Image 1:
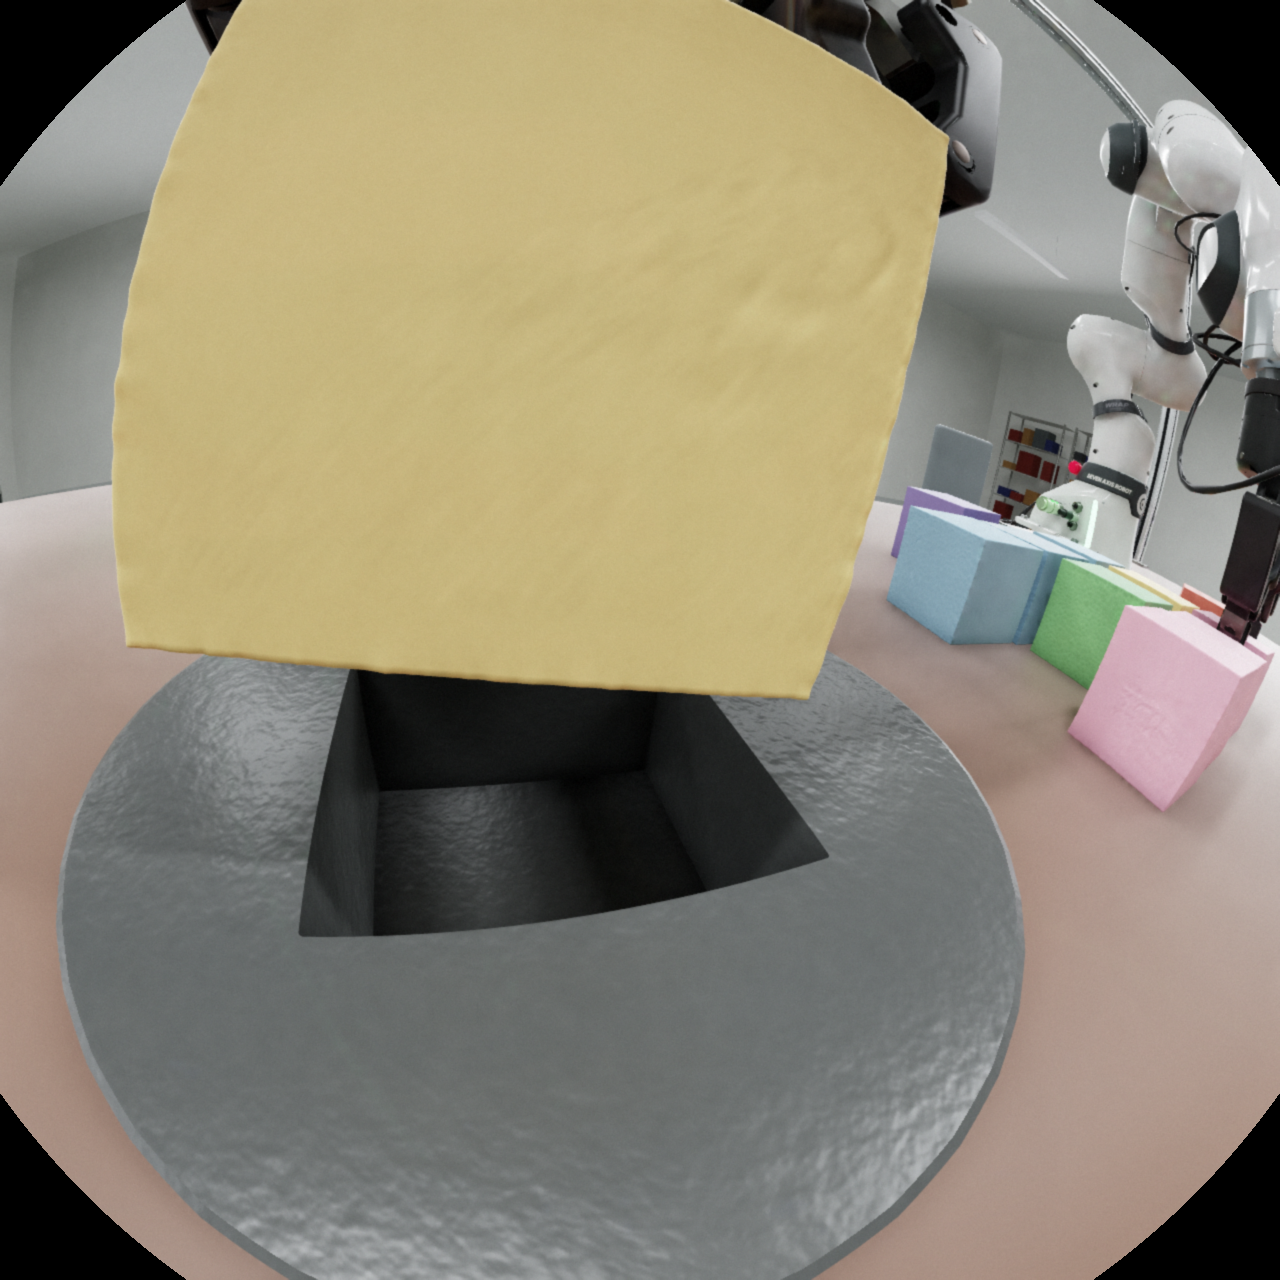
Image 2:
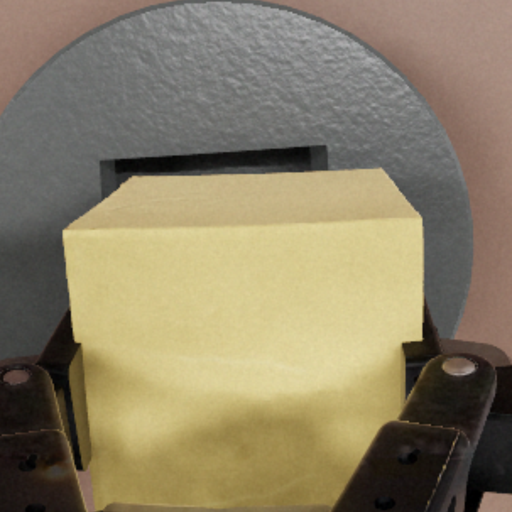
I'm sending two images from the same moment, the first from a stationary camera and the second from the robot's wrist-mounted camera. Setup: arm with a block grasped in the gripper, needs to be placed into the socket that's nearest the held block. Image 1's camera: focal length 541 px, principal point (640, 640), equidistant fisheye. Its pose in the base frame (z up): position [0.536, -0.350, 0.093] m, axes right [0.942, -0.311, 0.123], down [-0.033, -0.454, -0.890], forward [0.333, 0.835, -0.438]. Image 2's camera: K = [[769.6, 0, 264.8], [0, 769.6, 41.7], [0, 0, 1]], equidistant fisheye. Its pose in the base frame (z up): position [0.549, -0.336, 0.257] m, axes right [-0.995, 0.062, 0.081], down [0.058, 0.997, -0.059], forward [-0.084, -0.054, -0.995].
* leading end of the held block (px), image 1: (474, 569)
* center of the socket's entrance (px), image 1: (541, 742)
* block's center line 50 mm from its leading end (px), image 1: (559, 185)
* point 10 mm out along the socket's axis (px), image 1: (543, 685)
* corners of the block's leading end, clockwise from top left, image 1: (122, 649), (304, 503), (634, 543), (811, 702)
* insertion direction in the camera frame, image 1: [-0.12, 0.89, 0.44]
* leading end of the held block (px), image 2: (260, 290)
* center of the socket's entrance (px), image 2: (220, 262)
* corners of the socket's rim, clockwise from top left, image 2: (98, 159), (327, 144), (338, 354), (117, 370)
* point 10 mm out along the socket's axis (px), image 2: (221, 270)
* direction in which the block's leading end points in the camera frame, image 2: [0.04, 0.01, 1.00]
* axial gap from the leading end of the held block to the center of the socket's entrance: 27 mm
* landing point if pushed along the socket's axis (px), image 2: (253, 266)
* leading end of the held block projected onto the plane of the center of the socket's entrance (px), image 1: (478, 738)

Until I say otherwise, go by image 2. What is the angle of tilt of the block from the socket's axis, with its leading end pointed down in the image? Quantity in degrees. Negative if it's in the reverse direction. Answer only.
-3.0

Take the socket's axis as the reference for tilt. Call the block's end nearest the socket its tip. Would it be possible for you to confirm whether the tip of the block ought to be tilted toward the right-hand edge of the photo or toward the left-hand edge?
It ought to be tilted toward the left-hand edge.

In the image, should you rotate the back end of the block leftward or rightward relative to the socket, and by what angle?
Rightward, 6.9°

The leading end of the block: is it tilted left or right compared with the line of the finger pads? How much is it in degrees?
right, 0.5 degrees

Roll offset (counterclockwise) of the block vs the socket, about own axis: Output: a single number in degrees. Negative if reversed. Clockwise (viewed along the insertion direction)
-1.1

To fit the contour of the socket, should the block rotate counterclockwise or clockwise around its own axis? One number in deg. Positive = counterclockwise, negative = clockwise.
1.1

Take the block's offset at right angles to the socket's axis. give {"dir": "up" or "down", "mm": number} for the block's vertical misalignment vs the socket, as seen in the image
{"dir": "down", "mm": 1}
